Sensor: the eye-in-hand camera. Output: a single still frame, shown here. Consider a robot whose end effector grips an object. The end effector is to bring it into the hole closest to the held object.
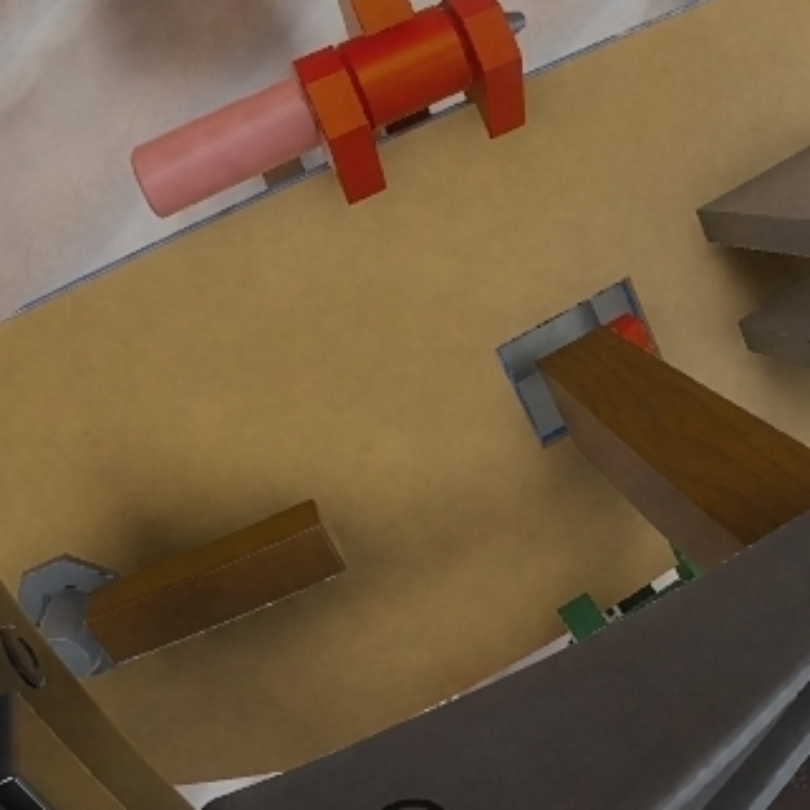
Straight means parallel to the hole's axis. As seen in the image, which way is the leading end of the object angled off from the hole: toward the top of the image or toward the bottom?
top
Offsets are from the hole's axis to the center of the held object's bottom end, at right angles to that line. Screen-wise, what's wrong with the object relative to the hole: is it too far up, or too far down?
It's too far down on the screen.
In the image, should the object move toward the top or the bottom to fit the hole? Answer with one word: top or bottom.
top
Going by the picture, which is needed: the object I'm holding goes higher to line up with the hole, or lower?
higher
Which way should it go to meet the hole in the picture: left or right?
Left
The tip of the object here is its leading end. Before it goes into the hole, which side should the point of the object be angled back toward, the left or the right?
It should be angled back toward the left.
